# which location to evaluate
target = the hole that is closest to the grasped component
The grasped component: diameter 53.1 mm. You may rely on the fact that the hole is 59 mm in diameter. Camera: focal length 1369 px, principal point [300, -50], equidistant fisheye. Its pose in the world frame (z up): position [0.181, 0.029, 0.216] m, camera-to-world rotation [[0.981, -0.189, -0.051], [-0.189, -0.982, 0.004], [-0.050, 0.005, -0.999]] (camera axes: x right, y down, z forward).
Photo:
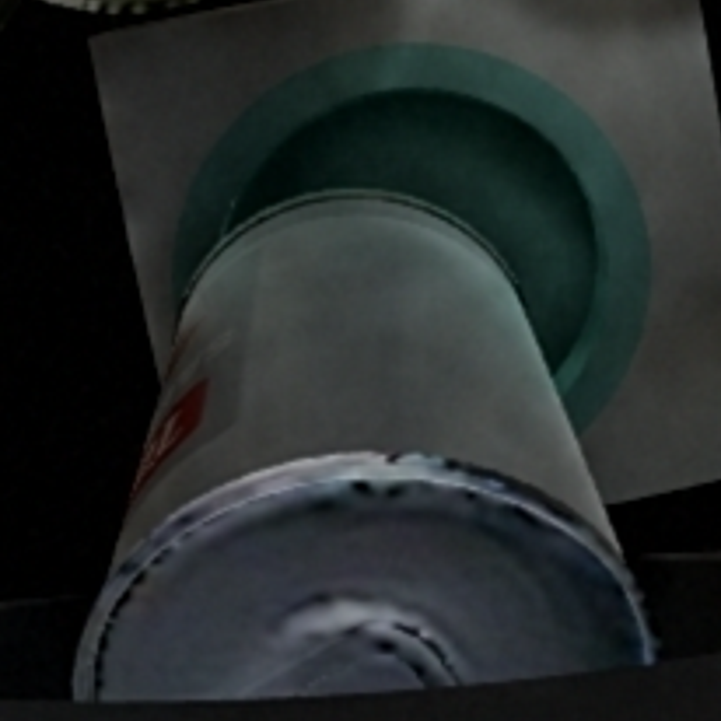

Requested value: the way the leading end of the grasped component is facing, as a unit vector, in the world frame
[-0.02, 0.09, -1.00]

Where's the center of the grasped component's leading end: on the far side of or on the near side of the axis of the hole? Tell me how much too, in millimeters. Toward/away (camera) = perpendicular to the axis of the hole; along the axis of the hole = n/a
Far side, 10 mm

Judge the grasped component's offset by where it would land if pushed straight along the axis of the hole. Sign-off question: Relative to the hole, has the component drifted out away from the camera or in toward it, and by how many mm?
Out away from the camera, 10 mm

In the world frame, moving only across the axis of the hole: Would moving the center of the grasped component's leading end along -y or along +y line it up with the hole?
+y

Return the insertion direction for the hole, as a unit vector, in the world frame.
[0.00, 0.00, -1.00]

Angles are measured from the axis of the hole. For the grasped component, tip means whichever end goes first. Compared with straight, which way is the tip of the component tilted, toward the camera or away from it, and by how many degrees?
Toward the camera, 5°

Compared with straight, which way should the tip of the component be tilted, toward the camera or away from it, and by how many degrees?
Away from the camera, 5°

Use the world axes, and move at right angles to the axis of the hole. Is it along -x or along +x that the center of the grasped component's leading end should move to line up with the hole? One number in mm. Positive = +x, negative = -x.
11

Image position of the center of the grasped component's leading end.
[352, 361]

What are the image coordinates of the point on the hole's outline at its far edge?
[416, 466]

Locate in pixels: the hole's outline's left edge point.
[215, 288]

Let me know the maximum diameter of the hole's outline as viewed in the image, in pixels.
394 px

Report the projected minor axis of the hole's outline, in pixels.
375 px

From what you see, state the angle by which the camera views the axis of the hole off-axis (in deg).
14°

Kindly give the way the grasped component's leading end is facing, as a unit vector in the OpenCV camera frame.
[0.02, -0.09, 1.00]

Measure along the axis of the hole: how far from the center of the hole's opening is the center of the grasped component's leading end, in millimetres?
Can't tell exactly when looking along the axis: roughly 0 to 16 mm. A look from the side would settle it.

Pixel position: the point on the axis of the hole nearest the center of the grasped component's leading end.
[413, 292]

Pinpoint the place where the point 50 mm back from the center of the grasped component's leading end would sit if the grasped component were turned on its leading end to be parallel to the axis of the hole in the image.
[346, 492]

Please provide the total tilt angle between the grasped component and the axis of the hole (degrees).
5°
